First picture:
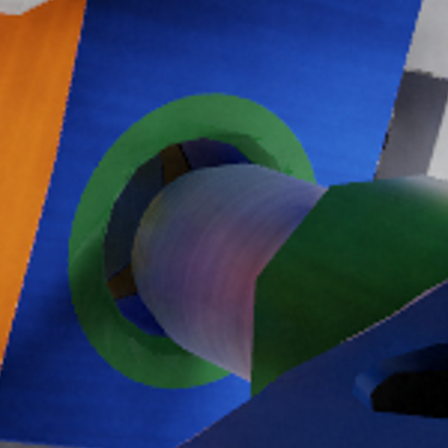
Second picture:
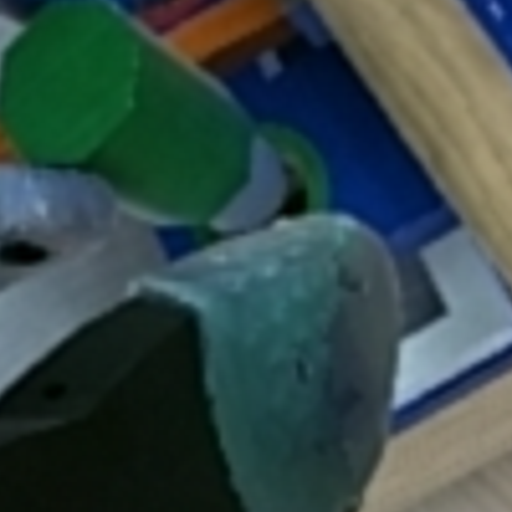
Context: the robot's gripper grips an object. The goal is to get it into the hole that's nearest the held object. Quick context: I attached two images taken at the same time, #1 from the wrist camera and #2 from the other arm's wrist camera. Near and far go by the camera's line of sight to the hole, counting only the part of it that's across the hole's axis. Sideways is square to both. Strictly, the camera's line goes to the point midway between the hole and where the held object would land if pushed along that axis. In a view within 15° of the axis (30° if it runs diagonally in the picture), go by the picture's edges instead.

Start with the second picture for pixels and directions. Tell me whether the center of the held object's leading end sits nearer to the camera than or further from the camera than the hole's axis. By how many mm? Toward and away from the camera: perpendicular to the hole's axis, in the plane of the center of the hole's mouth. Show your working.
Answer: The second picture: leading end at (247, 189), hole at (256, 200)
The first picture: leading end at (200, 248), hole at (199, 243)
Let g be the gap along the axis, d the offset away from the second picture's camera, and s the offset downward in the second picture
s ≈ -0.9 mm
In the second picture it looks 2.3 mm out along the axis: 0.43 g + 0.9 d = 2.3
In the first picture it looks 0.2 mm out along the axis: 0.6 g - 0.59 d + 0.54 s = 0.2
Solving: g = 2.5 mm, d = 1.4 mm
So: 1.4 mm further
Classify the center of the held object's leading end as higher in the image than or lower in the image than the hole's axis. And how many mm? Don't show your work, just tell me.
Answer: 0.9 mm higher
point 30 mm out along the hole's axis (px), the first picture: (419, 333)
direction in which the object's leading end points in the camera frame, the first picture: [-0.55, -0.23, 0.80]
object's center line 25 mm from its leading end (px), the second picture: (186, 152)
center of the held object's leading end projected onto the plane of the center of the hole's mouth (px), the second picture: (253, 192)
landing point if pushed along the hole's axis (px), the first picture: (184, 241)
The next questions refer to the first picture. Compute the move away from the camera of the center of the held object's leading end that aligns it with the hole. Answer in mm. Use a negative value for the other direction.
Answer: 1.6
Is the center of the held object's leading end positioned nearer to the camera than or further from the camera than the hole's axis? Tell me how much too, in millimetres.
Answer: 1.6 mm nearer
